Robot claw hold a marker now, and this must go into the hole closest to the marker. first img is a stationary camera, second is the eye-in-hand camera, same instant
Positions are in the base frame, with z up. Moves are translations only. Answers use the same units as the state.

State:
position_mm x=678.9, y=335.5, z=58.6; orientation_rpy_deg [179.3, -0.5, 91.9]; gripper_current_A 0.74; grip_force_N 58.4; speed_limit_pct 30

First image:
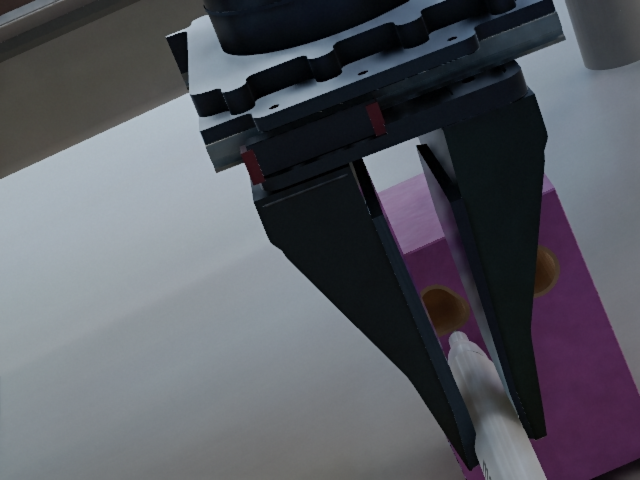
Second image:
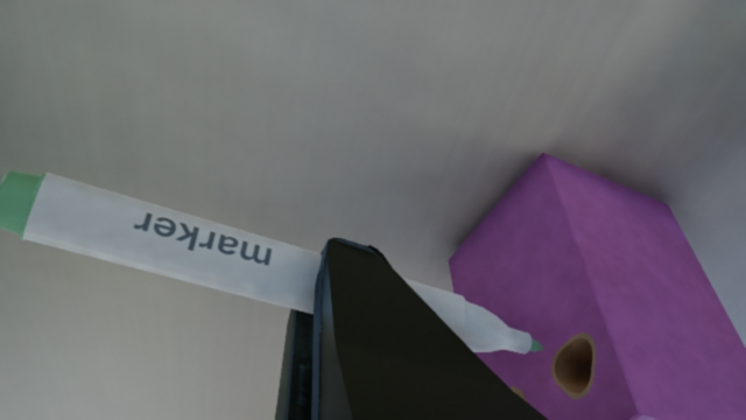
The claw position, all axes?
x=678.9, y=335.5, z=58.6
